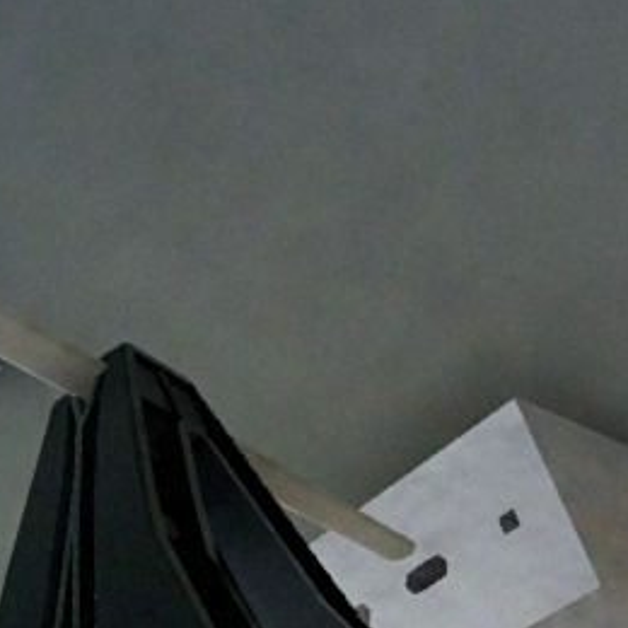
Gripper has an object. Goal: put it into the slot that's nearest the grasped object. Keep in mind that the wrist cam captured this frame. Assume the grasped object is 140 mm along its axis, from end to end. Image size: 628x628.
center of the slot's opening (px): (426, 574)
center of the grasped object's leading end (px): (407, 554)
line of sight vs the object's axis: 30°
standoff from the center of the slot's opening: 3.8 mm
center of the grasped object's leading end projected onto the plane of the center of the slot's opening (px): (420, 557)
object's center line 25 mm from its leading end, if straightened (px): (308, 532)

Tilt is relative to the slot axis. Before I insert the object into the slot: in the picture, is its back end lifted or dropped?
Lifted

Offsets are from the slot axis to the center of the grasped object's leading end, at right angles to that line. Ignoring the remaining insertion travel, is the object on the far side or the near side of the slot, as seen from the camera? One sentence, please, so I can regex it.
It is on the far side.

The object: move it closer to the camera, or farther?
Closer

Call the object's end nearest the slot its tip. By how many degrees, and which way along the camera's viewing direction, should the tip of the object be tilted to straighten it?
8° toward the camera

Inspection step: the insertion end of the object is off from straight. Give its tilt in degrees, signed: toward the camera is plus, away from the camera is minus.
-8°
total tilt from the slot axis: 11°
